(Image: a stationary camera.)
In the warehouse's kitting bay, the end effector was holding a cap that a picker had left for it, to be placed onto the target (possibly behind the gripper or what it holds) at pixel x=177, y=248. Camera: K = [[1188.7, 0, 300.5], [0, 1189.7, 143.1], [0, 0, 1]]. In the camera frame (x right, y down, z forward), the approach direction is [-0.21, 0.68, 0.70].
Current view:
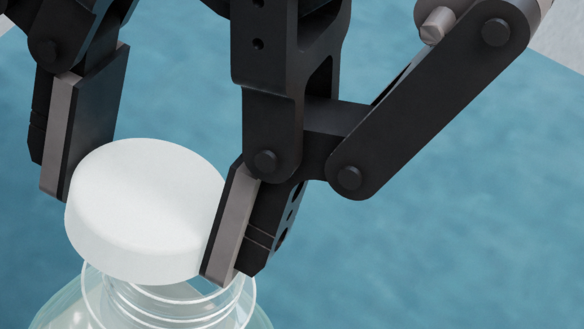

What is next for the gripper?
Swing the cap's top 5° closer to the camera, pivoting on its leading end. Shift the cap 8.9 mm right and 4.1 mm closer to the camera. Then slide it straight on.
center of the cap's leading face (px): (145, 224)
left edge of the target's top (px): (111, 235)
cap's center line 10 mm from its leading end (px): (151, 195)
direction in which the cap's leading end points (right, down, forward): [-0.24, 0.73, 0.64]
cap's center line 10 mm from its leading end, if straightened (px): (150, 198)
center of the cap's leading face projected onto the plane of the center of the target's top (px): (144, 228)
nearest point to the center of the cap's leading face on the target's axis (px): (178, 244)
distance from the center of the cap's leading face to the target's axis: 9.8 mm
